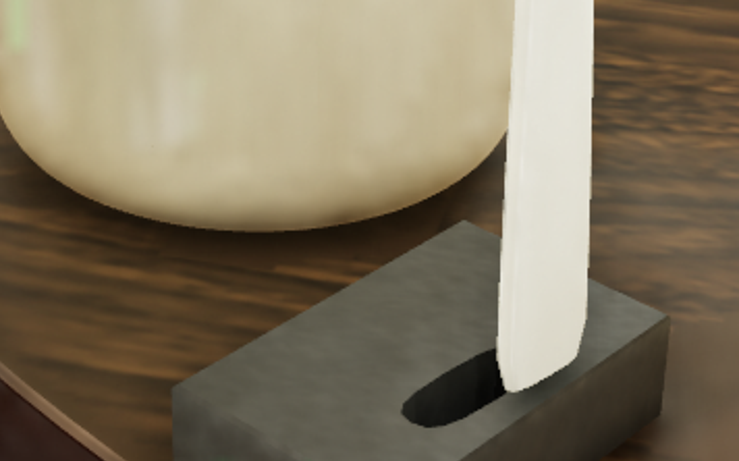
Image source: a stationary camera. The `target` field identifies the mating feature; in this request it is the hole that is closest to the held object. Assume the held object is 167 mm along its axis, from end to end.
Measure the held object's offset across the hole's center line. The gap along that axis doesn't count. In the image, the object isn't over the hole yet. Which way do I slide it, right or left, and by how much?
Left, 7.8 mm
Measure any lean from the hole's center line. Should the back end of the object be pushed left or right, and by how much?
Right, 2°
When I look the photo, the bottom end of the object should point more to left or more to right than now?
left
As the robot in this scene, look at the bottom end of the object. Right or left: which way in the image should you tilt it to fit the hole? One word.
left
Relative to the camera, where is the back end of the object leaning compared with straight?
Away from the camera
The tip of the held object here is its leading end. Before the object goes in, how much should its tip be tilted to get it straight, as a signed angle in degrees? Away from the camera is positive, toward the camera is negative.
+5°
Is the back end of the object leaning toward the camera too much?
No
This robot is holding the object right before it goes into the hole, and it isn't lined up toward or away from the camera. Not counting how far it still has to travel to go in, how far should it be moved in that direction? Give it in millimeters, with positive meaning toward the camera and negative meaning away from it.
+1.1 mm
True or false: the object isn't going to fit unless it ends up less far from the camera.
True
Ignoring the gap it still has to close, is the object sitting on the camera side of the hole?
No
